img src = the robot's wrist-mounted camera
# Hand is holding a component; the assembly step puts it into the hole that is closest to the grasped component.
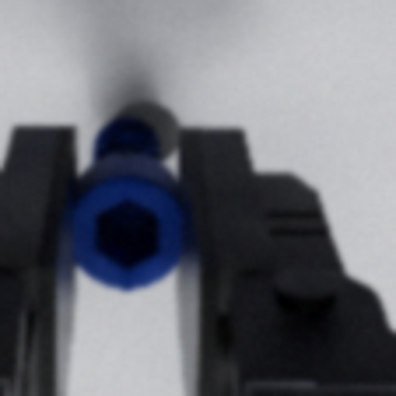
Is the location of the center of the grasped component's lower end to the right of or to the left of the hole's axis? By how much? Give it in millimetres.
Left, 2.4 mm

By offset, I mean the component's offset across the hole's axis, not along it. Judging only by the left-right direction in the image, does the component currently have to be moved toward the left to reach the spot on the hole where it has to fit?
No

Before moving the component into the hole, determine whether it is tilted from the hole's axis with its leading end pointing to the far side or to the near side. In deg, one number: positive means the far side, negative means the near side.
+14

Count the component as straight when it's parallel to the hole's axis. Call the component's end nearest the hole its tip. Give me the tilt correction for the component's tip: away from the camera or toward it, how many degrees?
Toward the camera, 14°

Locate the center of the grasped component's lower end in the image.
(126, 147)

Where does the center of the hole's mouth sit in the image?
(145, 134)

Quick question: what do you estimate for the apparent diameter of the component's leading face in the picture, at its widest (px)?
67 px

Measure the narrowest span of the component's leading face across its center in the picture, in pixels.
63 px

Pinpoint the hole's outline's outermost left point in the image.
(109, 134)

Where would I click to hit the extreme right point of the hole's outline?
(181, 133)

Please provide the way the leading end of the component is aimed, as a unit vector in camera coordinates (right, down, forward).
[-0.01, -0.16, 0.99]

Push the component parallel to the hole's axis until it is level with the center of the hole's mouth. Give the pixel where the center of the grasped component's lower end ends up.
(126, 134)

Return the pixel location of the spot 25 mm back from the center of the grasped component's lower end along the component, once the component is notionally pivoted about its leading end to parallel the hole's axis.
(125, 272)

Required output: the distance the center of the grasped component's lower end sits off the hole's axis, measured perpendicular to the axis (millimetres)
2.4 mm
